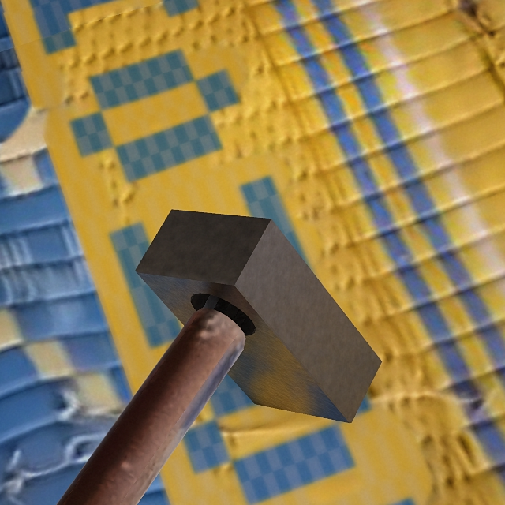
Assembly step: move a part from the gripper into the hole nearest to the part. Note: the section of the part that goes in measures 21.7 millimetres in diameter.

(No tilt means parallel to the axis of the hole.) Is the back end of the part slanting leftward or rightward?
It slants leftward.
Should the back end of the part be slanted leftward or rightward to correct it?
It should be slanted rightward.
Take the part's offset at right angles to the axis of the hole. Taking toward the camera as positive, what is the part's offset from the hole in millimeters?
-4.4 mm
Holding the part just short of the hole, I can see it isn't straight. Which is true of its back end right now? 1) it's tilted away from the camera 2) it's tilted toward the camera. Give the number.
2
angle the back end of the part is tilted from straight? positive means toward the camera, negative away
+2°
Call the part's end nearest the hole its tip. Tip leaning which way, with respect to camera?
Away from the camera.
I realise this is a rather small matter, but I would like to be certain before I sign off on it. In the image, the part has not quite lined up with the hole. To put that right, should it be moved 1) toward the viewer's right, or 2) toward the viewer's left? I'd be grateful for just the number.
2
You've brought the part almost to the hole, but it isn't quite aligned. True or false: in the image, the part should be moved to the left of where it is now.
True
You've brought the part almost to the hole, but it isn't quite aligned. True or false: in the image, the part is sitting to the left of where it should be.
False
